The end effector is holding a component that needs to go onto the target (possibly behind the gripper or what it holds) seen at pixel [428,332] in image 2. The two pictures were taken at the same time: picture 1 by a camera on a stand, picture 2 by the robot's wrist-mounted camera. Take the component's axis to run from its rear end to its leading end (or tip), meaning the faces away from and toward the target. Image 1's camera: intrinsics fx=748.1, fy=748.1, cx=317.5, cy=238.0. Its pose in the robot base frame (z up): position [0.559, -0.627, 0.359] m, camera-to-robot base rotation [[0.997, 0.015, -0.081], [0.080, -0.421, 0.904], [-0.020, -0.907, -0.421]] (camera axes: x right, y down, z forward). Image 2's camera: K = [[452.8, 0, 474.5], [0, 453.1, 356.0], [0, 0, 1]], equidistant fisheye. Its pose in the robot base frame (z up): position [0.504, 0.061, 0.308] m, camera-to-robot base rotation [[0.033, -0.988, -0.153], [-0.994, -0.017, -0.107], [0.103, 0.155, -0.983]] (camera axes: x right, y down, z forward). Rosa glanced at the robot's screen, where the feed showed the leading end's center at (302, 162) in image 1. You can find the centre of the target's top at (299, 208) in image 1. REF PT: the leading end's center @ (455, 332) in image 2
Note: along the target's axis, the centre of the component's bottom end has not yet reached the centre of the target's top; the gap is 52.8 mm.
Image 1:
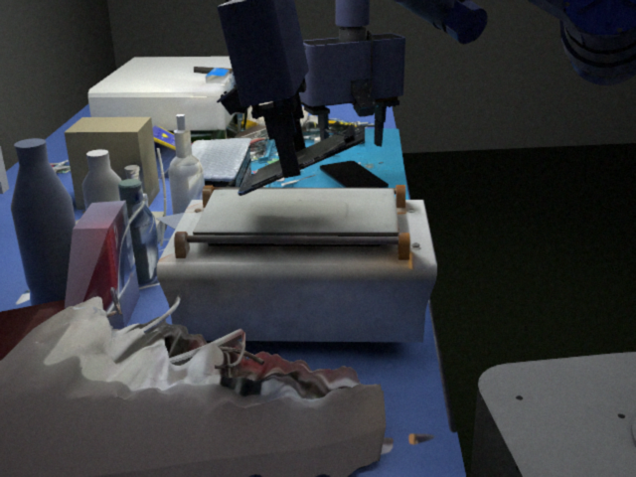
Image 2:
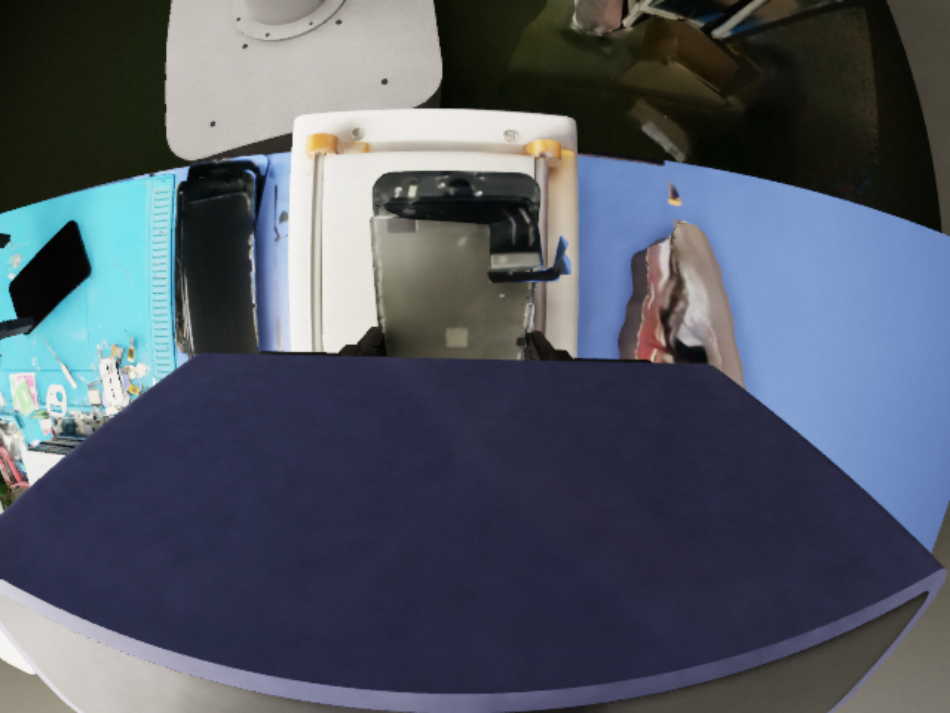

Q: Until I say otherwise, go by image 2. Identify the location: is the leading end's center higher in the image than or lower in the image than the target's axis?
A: Higher

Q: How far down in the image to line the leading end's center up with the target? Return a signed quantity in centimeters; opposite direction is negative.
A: +0.54

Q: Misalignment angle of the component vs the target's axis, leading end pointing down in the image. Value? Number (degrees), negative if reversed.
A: -24

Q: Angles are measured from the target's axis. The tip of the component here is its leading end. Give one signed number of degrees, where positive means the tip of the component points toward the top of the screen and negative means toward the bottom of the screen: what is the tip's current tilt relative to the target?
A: 24

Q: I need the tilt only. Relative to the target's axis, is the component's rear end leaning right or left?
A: Left

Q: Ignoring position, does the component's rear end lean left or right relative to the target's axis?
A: Left

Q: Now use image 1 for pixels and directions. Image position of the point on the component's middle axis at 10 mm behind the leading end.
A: (298, 152)

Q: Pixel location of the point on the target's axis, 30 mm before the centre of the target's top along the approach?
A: (298, 180)

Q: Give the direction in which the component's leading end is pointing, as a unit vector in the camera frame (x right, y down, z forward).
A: [0.43, 0.85, 0.30]

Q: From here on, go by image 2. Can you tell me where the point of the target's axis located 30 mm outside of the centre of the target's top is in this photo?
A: (429, 339)

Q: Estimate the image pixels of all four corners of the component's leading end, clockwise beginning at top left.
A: (372, 171), (541, 173), (514, 447), (394, 446)

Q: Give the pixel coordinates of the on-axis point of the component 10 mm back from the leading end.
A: (455, 345)

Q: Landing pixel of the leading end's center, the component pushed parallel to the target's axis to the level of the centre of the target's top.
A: (449, 321)

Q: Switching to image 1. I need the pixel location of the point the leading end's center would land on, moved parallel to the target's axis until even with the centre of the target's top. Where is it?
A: (304, 213)

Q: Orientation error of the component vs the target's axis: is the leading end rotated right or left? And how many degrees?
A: Right, 24°

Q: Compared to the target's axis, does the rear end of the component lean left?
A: Yes
